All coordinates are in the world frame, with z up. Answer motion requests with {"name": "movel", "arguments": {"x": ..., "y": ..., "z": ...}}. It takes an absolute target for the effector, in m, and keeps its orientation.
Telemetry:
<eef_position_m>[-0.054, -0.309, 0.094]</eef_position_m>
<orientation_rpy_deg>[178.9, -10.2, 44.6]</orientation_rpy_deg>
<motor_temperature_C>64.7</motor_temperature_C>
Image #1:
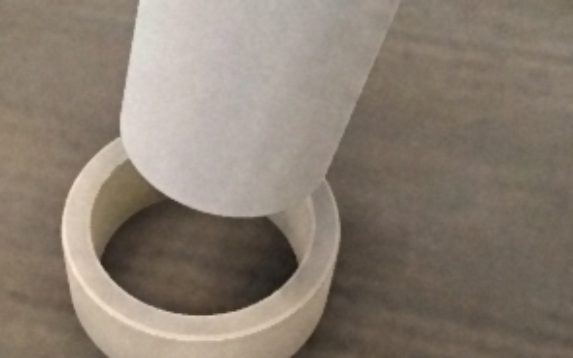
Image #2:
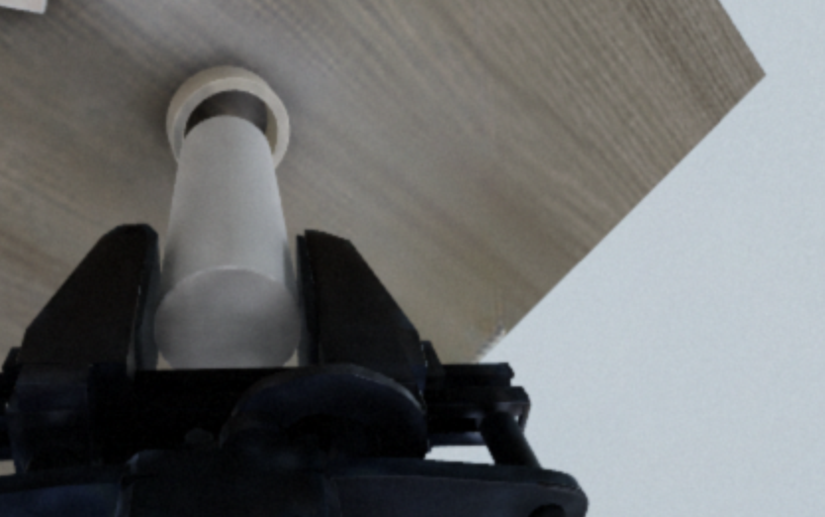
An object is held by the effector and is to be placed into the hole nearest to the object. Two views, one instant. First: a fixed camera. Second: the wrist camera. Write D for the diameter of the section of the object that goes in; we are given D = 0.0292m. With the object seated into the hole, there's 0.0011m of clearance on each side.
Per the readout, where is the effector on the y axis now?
-0.309
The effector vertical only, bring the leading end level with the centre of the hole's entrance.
{"name": "movel", "arguments": {"x": -0.054, "y": -0.309, "z": 0.081}}
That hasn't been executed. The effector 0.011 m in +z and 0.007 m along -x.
{"name": "movel", "arguments": {"x": -0.061, "y": -0.309, "z": 0.105}}
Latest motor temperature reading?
64.7 C
